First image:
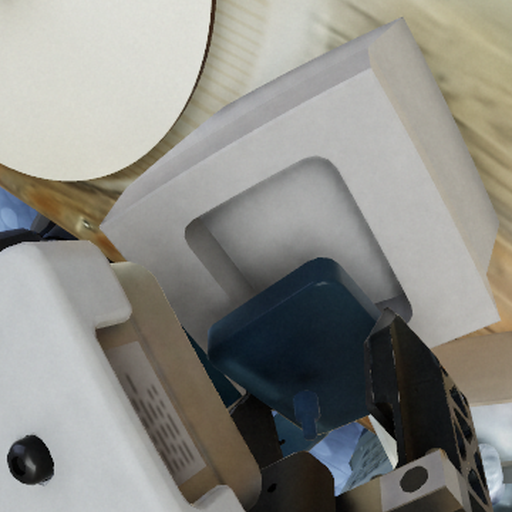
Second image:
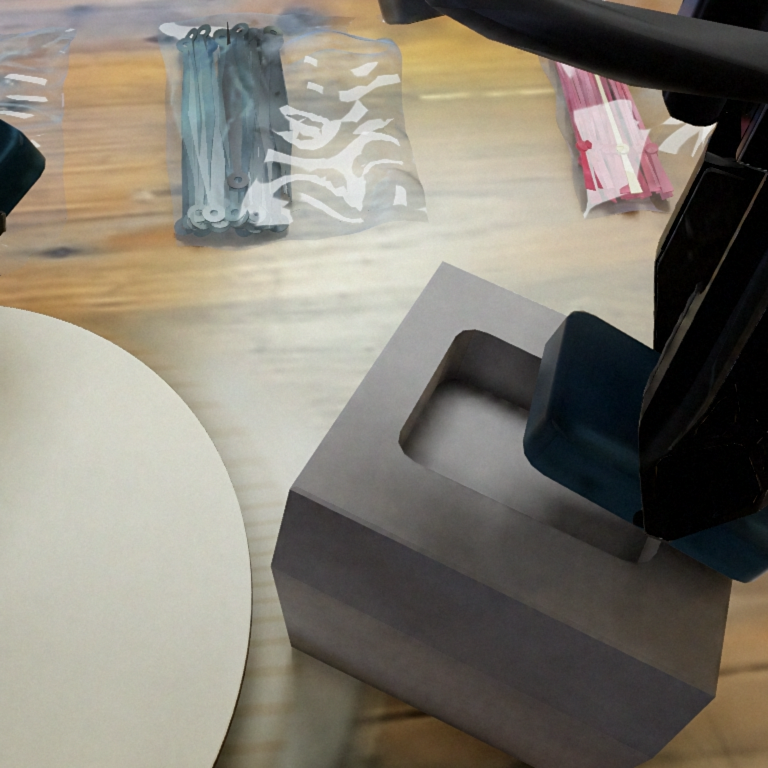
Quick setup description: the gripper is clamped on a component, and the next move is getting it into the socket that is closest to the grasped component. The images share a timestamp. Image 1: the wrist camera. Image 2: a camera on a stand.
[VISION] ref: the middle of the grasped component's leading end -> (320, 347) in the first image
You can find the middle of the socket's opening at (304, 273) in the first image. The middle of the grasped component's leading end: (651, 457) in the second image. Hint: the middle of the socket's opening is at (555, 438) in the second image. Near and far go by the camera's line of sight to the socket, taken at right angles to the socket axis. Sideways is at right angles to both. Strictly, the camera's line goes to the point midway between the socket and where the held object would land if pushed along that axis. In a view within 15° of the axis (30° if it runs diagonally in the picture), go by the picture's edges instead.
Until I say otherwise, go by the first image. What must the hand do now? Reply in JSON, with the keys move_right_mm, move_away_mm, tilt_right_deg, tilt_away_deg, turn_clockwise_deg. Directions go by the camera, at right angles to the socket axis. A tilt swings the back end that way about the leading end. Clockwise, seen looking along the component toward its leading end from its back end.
{"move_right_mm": -7.0, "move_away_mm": -19.0, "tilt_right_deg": -10, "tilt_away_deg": -7, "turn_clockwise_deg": 6}
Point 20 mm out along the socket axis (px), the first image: (300, 311)
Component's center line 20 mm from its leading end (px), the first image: (328, 396)
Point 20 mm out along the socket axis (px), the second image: (587, 379)
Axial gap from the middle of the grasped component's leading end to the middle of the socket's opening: 11.5 mm
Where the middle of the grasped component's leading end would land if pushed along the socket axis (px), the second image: (630, 489)
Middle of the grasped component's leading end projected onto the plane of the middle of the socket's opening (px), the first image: (322, 324)
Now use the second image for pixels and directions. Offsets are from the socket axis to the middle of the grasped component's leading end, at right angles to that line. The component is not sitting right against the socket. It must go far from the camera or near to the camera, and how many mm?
Far from the camera, by 2.2 mm.
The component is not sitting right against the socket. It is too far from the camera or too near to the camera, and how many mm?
Too near to the camera, by 2.2 mm.
